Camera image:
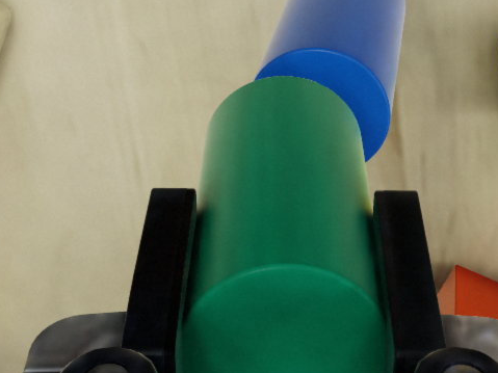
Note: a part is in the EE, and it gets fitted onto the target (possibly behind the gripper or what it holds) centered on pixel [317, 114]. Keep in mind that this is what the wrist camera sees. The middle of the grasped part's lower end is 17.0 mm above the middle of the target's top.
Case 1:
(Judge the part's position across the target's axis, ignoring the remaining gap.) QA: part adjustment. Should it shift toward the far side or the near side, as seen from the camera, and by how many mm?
Far side, 1.0 mm
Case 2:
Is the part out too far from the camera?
No
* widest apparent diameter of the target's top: 145 px
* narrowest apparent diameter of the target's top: 126 px
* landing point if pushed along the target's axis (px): (296, 103)
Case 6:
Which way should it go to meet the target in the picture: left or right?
Right
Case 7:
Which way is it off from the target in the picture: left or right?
Left
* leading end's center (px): (283, 145)
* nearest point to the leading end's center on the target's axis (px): (306, 157)
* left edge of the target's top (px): (247, 94)
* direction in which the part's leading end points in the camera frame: [-0.04, -0.40, 0.92]
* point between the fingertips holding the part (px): (284, 237)
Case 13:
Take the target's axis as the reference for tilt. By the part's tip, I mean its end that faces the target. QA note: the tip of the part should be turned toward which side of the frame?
Right
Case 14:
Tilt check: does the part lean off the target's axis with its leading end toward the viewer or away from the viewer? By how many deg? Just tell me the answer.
away, 4°
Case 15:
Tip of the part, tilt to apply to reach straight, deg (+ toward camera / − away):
4°
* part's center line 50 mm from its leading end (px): (284, 312)
